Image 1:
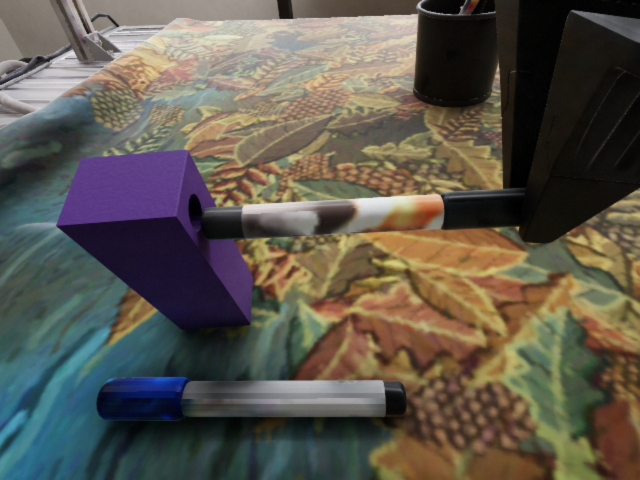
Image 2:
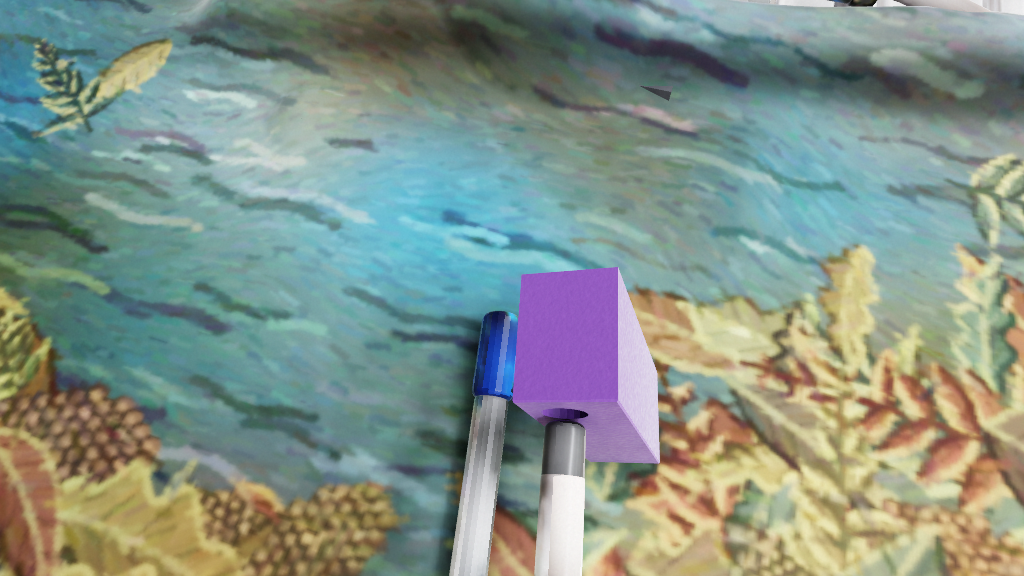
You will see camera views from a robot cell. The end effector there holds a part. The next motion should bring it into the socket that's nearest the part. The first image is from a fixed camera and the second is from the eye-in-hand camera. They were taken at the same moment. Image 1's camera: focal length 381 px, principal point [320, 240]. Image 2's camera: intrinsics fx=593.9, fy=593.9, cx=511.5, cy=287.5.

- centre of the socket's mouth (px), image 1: [195, 212]
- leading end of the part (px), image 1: [204, 224]
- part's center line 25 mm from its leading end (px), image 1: [273, 220]
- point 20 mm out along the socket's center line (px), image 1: [252, 208]
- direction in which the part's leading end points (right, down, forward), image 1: [-1.00, 0.05, 0.03]
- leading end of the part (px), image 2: [565, 422]
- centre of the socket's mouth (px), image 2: [564, 413]
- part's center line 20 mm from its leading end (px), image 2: [561, 496]
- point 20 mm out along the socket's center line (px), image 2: [562, 488]
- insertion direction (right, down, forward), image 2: [0.07, -0.91, 0.41]
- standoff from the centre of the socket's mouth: 0.1 cm
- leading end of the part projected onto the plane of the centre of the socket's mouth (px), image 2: [565, 418]
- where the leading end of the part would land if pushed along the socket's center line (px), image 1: [200, 224]
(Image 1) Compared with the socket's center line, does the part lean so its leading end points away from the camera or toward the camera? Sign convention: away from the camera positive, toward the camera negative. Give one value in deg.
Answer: 0
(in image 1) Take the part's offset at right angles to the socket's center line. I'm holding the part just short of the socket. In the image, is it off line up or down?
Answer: down
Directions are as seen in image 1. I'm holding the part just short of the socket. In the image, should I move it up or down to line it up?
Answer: up
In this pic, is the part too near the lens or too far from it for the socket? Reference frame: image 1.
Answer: Too far
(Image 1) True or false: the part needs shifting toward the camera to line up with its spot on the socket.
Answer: True
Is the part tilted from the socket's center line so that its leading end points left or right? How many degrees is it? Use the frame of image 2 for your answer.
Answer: right, 1°
